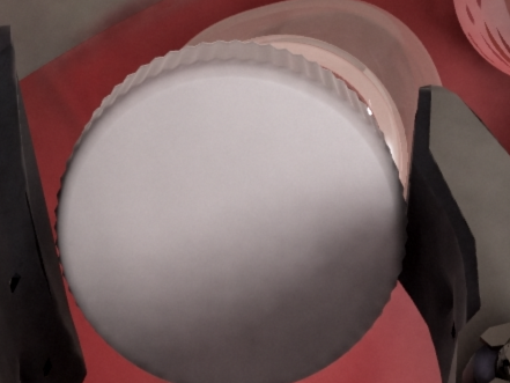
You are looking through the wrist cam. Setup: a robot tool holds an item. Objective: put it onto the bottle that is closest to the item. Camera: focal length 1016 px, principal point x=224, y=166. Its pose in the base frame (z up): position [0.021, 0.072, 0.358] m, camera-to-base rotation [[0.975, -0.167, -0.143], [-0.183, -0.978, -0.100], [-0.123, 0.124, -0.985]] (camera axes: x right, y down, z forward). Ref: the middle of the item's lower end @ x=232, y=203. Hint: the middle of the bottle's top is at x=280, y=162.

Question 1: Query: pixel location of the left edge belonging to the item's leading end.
x=68, y=204
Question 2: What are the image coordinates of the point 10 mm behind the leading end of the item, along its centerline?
x=230, y=228
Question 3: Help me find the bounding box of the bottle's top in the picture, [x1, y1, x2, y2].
[162, 42, 401, 279]
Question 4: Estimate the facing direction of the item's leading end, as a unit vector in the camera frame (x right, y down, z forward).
[0.03, -0.26, 0.97]
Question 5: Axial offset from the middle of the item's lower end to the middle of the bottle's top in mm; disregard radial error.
Can't tell exactly from nearly end-on: about 35 to 53 mm. A side view would help.
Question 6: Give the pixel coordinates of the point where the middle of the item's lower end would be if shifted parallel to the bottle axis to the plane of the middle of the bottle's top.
x=262, y=161
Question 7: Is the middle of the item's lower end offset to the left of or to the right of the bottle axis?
left
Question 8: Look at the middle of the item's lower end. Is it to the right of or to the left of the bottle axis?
left
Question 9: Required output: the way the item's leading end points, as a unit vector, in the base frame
[-0.07, 0.15, -0.99]
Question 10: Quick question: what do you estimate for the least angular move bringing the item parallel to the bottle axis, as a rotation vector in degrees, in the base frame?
[-9, -4, 0]
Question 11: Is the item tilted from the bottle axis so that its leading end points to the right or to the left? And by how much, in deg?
left, 5°
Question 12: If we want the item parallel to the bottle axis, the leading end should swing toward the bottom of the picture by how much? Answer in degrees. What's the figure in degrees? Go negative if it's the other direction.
8
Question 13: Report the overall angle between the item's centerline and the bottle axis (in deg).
10°
